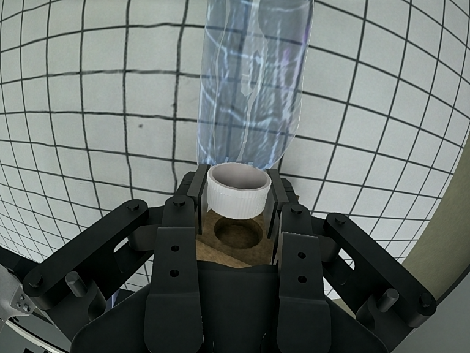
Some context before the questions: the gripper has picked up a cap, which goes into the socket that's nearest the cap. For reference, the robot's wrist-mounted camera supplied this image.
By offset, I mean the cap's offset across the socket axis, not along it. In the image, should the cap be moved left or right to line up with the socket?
Right

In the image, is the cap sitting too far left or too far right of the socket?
Left

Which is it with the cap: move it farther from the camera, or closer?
Move it farther from the camera, 9.8 mm.

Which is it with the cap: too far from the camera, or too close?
Too close to the camera, 9.8 mm.

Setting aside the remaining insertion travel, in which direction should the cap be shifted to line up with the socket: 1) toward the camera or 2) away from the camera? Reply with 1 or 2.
2

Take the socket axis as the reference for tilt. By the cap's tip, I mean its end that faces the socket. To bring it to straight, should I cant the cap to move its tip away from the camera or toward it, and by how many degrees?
Tip away from the camera, 4°
